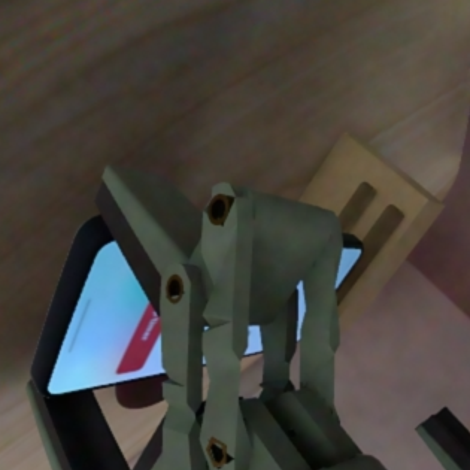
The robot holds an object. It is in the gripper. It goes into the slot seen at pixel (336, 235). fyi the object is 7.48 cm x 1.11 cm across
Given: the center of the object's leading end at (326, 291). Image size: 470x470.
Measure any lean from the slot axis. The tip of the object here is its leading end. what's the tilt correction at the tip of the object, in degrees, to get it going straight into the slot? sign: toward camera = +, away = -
+2°
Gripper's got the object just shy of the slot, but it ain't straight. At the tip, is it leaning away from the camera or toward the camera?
Away
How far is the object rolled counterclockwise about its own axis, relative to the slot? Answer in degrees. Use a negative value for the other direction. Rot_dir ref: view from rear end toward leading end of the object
+1
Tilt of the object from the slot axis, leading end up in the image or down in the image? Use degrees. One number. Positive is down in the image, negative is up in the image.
0
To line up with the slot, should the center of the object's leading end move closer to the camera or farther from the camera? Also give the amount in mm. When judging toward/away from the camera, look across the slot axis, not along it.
Farther, 13.1 mm
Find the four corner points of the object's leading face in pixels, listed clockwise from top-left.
(353, 238), (366, 250), (301, 340), (290, 328)
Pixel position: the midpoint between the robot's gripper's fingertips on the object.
(75, 272)
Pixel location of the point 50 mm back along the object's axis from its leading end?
(271, 297)
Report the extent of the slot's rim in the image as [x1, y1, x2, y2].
[297, 179, 378, 288]
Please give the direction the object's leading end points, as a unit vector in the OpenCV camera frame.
[0.57, -0.02, 0.82]
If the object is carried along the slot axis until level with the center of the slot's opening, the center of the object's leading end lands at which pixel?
(353, 289)
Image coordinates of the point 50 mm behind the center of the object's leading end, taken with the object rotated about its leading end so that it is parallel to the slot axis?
(269, 296)
